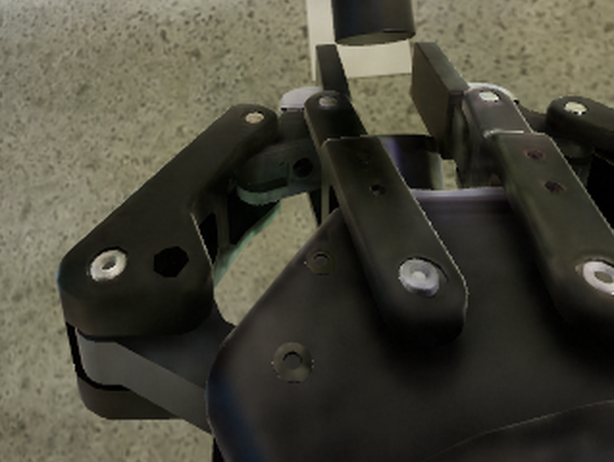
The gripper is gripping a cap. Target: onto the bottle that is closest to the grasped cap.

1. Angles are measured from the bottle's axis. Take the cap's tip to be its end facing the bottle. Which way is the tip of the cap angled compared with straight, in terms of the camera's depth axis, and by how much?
Away from the camera, 10°

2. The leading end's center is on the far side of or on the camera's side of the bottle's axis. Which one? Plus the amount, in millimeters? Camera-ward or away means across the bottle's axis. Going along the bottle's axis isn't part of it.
Hard to tell from this view: probably between 1 mm to the far side and 17 mm to the far side. A closer look or another angle would help.

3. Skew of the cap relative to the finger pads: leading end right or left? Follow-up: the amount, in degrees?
Can't tell exactly from this view: probably between 5° left and 38° right. A closer look or another angle would help.

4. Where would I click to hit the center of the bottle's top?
(374, 39)

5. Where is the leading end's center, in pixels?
(386, 140)

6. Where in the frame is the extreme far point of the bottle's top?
(375, 45)

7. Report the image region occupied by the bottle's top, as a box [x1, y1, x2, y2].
[334, 31, 416, 46]

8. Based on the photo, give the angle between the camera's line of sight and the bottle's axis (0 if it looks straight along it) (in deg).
81°

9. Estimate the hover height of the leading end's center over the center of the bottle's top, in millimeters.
30 mm

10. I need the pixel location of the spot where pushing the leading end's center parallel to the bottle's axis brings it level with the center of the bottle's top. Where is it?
(375, 43)
